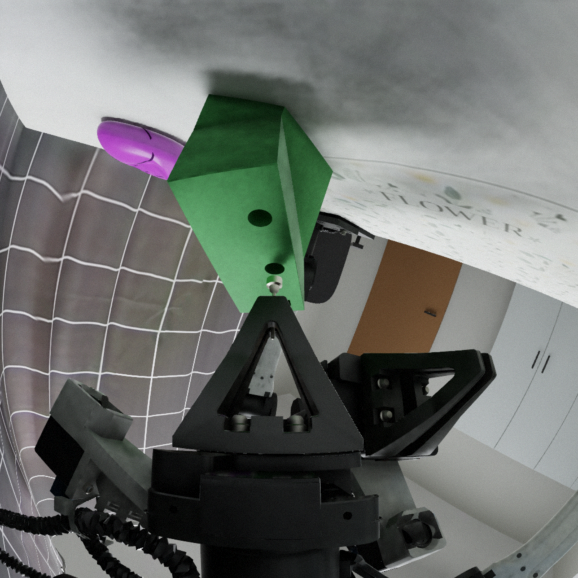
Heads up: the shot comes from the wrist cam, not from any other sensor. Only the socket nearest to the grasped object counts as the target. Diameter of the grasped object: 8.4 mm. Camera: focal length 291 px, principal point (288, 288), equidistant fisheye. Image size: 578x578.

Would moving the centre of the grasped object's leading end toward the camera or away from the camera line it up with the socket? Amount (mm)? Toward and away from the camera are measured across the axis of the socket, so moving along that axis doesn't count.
away, 1.6 mm
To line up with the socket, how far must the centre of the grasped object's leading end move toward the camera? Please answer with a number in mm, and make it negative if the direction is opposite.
-1.6
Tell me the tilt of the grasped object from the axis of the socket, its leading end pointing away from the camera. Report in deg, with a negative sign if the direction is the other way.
0
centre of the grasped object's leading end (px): (274, 279)
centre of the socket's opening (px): (274, 268)
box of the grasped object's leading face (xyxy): [266, 275, 282, 283]
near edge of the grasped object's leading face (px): (274, 275)
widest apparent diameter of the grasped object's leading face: 16 px
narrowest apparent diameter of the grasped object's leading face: 9 px
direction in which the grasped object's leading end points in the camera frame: [0.00, -0.85, 0.52]
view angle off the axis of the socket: 55°
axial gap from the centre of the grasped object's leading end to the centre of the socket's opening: 8.2 mm
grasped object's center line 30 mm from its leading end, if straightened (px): (272, 331)
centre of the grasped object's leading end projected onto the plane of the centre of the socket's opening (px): (275, 267)
